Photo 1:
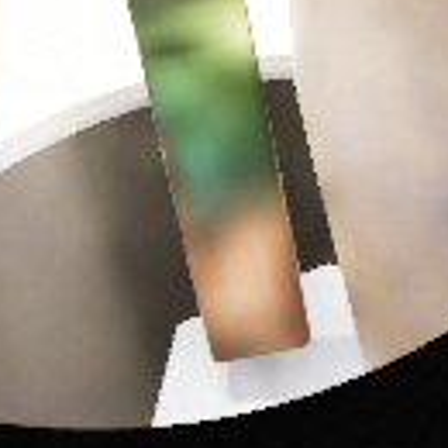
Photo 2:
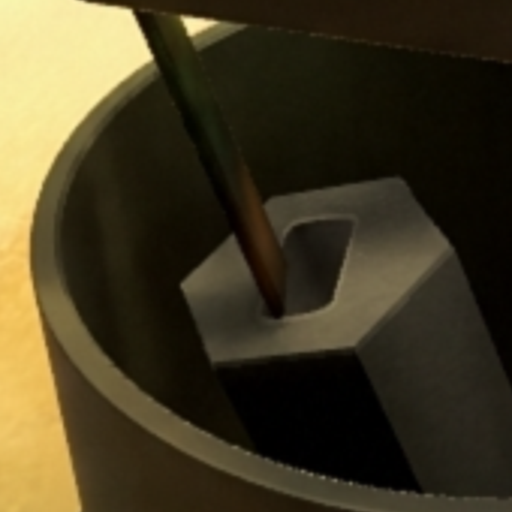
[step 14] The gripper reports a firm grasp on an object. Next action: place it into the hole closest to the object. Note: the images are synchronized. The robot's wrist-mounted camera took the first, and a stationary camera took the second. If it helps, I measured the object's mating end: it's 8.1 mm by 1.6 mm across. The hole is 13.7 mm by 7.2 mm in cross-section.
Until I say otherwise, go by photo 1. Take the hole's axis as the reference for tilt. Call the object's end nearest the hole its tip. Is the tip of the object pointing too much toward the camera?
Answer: No
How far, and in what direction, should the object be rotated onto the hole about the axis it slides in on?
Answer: 10 degrees clockwise
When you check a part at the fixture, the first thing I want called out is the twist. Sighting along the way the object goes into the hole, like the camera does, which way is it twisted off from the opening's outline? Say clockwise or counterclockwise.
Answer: counterclockwise
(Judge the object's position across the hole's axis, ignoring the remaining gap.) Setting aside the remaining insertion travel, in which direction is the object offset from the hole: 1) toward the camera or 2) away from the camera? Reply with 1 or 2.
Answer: 2
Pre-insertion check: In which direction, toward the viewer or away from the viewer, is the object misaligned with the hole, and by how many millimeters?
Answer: Away from the viewer, 2 mm
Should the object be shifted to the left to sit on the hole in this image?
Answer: No
